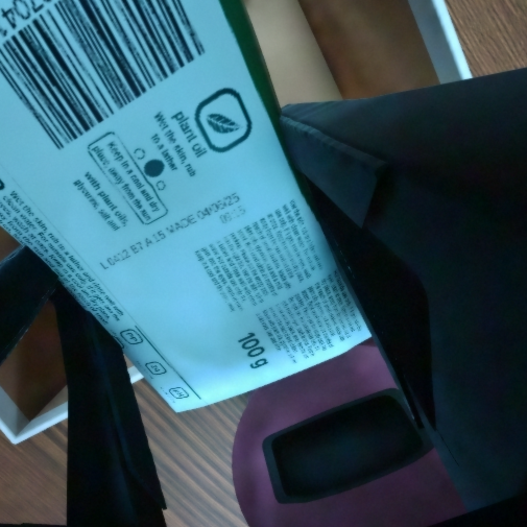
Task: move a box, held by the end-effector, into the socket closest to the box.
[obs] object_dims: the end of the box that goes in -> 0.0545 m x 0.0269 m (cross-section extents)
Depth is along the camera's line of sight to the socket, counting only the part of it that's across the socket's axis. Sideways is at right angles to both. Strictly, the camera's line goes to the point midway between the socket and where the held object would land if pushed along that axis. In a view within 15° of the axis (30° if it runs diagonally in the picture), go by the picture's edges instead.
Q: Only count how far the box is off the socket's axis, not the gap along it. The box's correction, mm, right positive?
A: 6 mm

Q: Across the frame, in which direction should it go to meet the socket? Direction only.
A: right

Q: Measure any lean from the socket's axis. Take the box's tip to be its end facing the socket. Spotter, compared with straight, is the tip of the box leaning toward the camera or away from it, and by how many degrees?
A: Toward the camera, 12°

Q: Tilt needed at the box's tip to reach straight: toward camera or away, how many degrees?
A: Away, 12°

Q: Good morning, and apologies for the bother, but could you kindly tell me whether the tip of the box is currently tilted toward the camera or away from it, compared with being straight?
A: Toward

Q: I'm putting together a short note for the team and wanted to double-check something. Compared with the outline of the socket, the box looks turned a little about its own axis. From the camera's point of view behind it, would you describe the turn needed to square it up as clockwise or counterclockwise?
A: Counterclockwise
